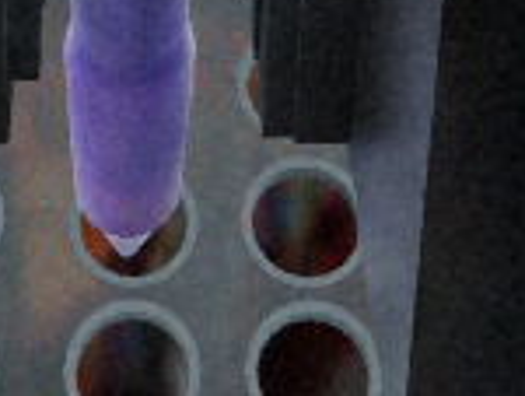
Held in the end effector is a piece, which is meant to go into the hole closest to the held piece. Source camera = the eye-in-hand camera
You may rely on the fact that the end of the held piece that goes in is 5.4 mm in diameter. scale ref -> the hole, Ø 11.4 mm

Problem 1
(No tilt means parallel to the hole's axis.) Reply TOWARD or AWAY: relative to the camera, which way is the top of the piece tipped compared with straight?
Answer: AWAY

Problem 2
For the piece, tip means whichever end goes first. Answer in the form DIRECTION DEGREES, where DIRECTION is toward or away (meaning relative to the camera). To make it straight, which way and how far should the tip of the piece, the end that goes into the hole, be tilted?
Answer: away 5

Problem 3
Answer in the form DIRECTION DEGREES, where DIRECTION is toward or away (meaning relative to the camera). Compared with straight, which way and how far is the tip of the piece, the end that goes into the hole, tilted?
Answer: toward 5

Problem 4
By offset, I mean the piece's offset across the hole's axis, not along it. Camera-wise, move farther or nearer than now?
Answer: Farther

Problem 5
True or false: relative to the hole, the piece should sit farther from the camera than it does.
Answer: True

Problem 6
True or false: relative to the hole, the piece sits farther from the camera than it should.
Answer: False

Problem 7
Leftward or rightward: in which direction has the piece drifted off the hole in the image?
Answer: Leftward
